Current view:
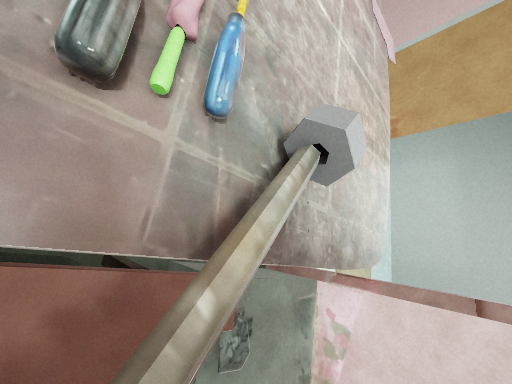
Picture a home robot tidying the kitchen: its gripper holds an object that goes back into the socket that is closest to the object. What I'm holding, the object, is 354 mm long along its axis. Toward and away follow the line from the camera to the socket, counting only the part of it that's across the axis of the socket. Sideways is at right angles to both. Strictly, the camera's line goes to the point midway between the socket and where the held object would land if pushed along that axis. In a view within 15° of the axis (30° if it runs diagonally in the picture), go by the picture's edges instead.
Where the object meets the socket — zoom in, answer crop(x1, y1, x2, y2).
crop(260, 130, 370, 240)
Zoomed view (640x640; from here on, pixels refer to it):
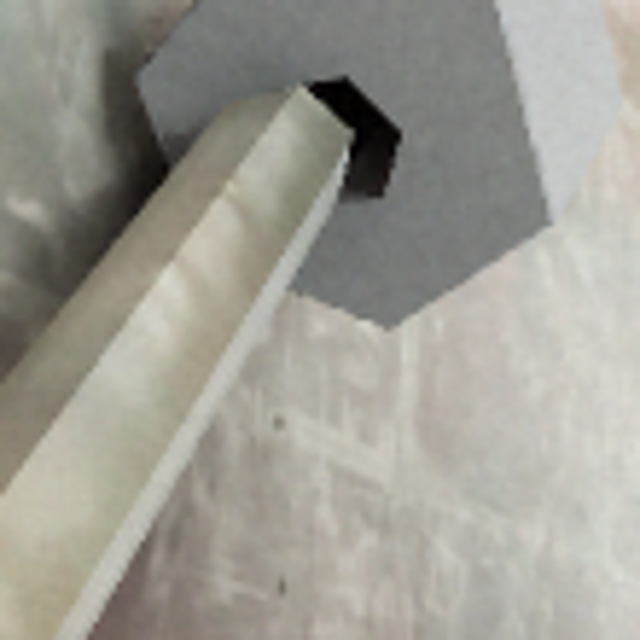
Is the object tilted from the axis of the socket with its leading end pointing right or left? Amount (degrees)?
left, 4°
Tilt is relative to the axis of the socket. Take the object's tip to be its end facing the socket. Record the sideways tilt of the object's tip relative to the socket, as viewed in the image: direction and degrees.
Left, 4°
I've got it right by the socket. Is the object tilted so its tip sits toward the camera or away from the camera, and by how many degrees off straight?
Tip away from the camera, 7°
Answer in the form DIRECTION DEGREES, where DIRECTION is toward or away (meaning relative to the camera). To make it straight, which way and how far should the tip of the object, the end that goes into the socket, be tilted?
toward 7
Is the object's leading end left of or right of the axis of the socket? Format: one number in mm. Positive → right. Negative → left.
-4.8
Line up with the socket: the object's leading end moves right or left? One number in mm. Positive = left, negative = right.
-4.8
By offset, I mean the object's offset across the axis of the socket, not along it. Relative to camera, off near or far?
Far
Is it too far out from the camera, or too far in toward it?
Too far out from the camera, 2.4 mm.
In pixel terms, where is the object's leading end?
[287, 144]
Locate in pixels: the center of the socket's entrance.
[328, 144]
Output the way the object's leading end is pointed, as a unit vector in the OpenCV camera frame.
[0.46, -0.54, 0.71]
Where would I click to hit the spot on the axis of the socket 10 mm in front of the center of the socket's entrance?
[302, 175]
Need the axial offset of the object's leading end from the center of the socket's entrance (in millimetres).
3.2 mm
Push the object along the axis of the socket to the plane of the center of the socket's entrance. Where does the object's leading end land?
[296, 134]
